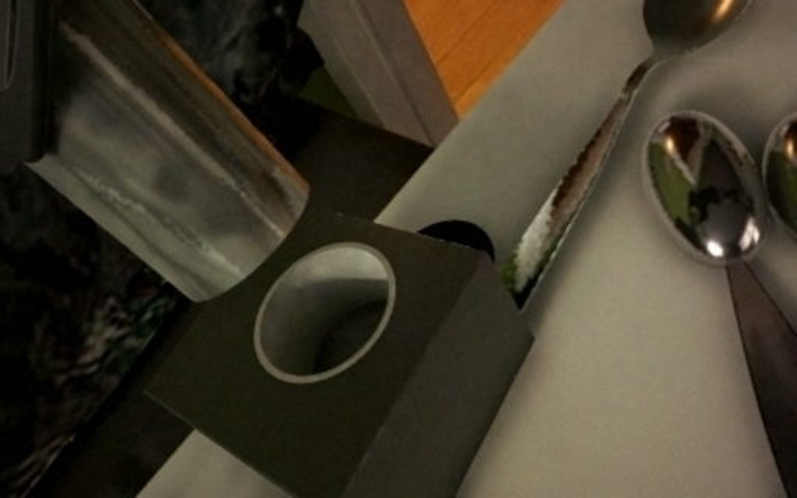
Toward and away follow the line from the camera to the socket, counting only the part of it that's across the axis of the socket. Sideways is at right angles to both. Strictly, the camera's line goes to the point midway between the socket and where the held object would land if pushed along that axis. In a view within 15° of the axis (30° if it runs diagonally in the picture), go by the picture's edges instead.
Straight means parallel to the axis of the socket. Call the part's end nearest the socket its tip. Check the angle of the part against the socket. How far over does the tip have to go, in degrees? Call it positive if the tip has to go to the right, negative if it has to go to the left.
-2°

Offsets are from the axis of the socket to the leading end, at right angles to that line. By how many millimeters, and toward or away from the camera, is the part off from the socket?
3.7 mm away from the camera.

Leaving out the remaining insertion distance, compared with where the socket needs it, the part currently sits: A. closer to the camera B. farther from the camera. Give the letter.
B

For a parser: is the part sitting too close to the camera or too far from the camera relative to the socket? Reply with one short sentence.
It is too far from the camera.

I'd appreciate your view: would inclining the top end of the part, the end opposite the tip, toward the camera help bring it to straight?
Yes

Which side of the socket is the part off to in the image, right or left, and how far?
Left, 0.7 mm
